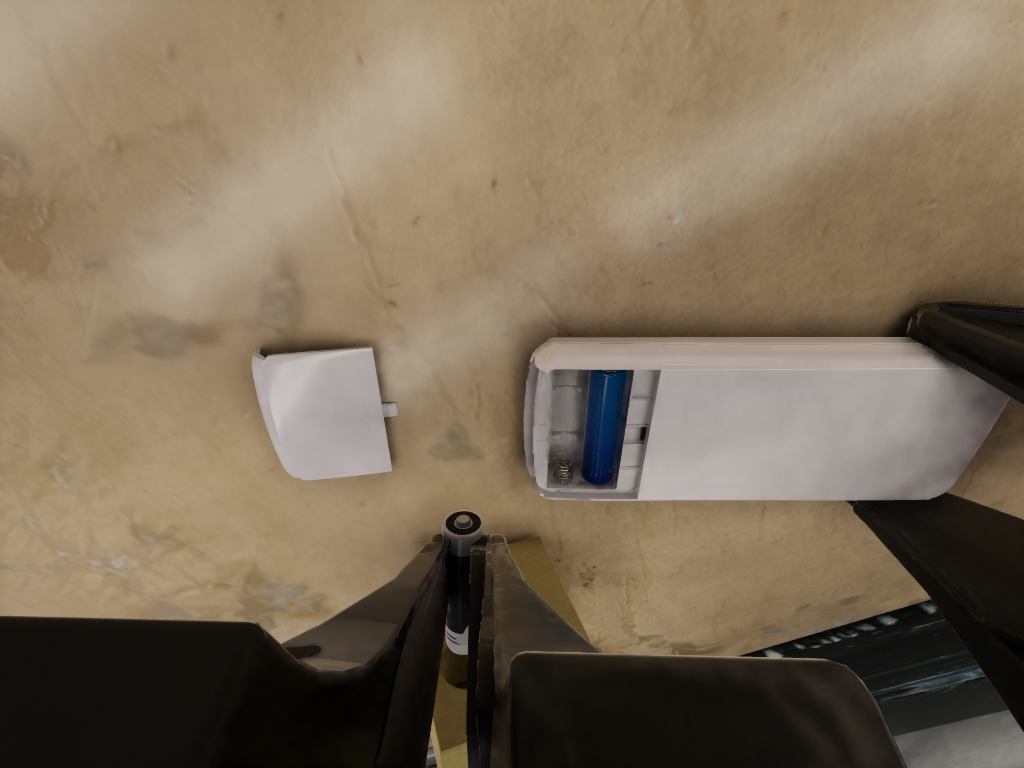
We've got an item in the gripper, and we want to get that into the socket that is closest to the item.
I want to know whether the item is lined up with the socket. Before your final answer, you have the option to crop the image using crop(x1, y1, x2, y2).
crop(350, 520, 570, 740)
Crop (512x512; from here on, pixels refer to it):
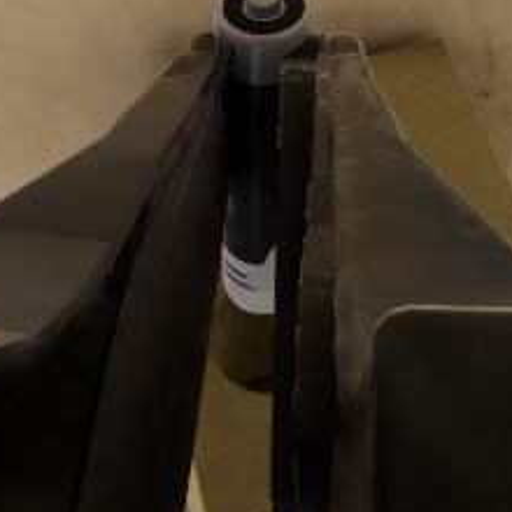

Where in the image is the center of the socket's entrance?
(269, 331)

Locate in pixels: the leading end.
(266, 278)

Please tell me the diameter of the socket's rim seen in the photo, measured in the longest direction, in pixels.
122

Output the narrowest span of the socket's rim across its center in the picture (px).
115

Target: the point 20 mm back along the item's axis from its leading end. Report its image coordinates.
(265, 158)

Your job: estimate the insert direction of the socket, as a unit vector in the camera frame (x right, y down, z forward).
[-0.03, 0.82, 0.57]

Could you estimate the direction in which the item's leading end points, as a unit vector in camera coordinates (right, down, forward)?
[-0.03, 0.89, 0.45]

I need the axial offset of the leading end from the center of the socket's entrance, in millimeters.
17.4

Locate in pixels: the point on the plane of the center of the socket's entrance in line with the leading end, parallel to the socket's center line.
(268, 353)

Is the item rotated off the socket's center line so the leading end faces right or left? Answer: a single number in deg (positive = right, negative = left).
-1

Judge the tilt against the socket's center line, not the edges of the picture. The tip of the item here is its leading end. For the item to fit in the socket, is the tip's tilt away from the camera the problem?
No

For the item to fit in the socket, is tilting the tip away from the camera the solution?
Yes

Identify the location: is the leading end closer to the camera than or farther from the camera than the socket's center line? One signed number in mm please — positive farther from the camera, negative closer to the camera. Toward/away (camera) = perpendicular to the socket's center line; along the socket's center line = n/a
-2.9

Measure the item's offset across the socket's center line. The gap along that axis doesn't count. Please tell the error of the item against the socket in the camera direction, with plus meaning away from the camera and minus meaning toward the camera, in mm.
-2.9 mm
